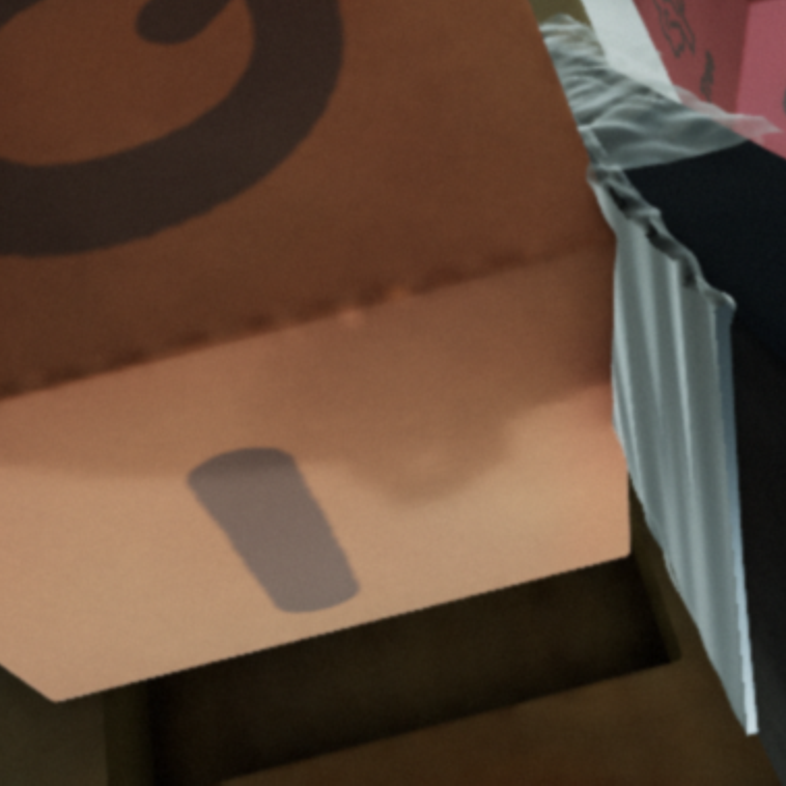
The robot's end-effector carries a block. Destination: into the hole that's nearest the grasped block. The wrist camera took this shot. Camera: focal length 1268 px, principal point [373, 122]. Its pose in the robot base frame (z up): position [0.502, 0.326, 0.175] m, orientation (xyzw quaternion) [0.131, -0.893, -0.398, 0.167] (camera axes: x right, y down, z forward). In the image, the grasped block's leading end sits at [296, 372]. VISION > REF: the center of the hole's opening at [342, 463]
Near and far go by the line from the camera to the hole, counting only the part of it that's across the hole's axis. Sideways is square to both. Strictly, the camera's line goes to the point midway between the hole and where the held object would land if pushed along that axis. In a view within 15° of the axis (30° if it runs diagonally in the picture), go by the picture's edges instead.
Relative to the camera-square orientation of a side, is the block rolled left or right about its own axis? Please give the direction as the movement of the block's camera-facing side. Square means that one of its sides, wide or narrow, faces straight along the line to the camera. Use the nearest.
left
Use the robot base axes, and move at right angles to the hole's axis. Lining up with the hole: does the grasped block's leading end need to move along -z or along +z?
+z
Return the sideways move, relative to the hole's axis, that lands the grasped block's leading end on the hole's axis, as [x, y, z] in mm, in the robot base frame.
[-0.5, -0.3, 2.6]
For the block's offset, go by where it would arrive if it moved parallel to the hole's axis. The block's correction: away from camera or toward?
Toward the camera.
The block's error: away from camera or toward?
Away from the camera.
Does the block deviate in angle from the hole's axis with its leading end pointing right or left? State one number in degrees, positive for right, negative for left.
-1
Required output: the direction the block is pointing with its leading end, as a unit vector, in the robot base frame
[-0.53, 0.85, 0.01]
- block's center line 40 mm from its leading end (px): [176, 117]
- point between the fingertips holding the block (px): [213, 177]
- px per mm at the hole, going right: 9.6
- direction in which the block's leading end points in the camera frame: [0.17, 0.61, 0.77]
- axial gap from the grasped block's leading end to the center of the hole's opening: 16.8 mm
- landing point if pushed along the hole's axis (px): [332, 442]
